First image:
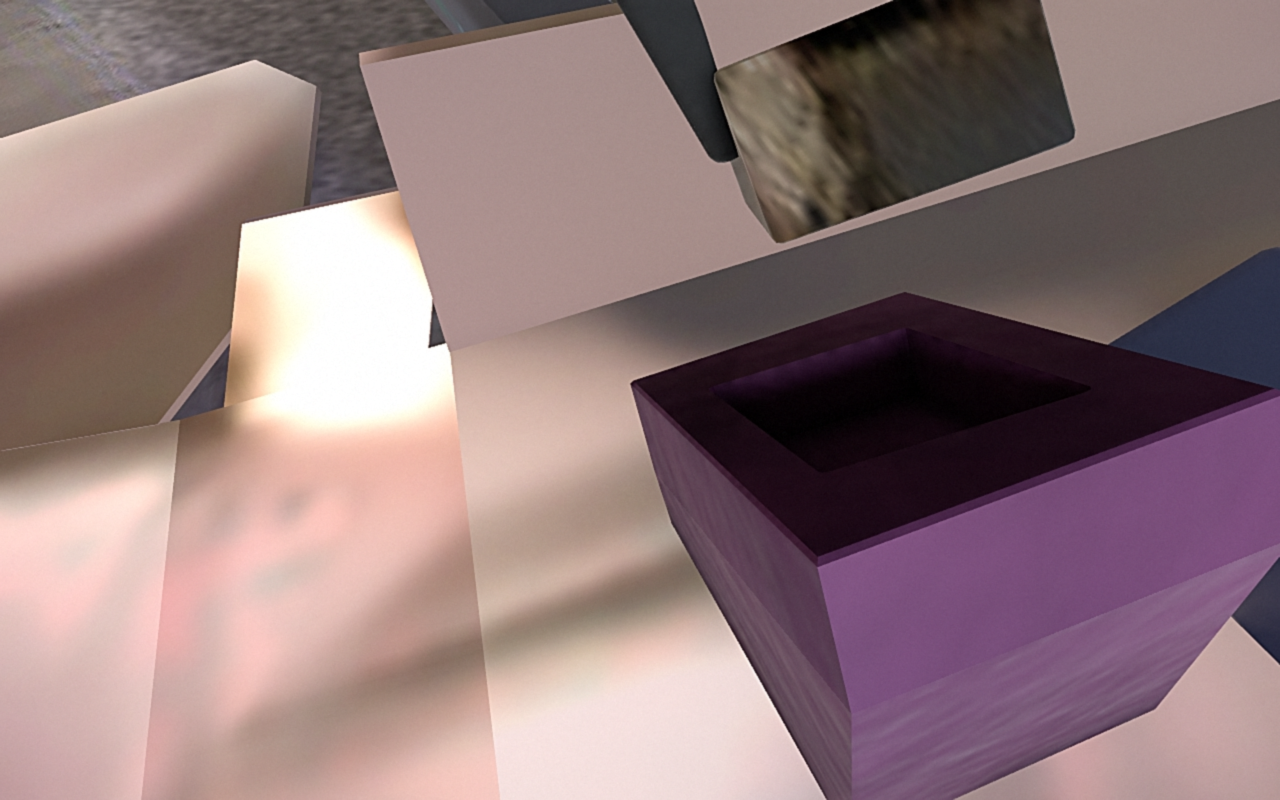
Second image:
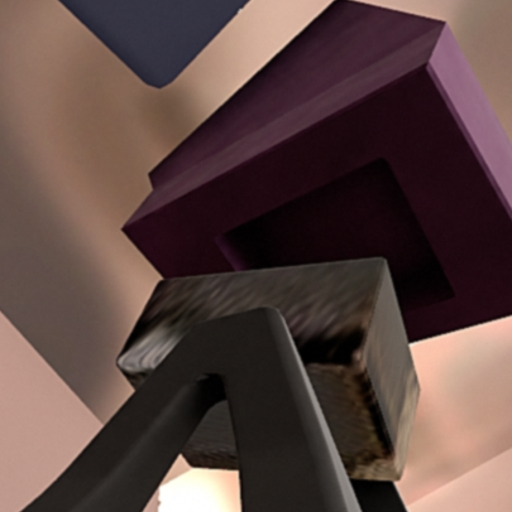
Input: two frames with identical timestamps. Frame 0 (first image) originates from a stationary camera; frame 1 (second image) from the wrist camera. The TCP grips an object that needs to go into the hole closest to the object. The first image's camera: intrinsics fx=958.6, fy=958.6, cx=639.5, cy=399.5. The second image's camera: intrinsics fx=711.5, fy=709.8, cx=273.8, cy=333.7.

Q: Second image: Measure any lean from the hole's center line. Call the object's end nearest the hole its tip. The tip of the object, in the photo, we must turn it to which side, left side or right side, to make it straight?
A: right
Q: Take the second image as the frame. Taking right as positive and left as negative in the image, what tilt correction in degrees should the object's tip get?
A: 2.8°
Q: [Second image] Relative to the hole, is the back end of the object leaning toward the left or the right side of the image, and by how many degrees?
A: Toward the right side, 2.8 degrees
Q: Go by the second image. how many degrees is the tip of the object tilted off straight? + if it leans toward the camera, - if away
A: +4.8°
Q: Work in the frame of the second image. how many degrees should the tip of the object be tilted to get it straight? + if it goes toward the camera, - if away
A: -4.8°
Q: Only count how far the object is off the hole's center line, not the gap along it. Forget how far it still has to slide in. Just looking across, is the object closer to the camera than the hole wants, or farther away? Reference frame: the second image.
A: closer
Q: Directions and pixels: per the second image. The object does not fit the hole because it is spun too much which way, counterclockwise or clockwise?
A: clockwise
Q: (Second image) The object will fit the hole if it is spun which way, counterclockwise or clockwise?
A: counterclockwise
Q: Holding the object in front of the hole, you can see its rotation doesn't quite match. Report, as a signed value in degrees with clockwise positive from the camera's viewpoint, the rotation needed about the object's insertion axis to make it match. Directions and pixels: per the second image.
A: -15.5 degrees
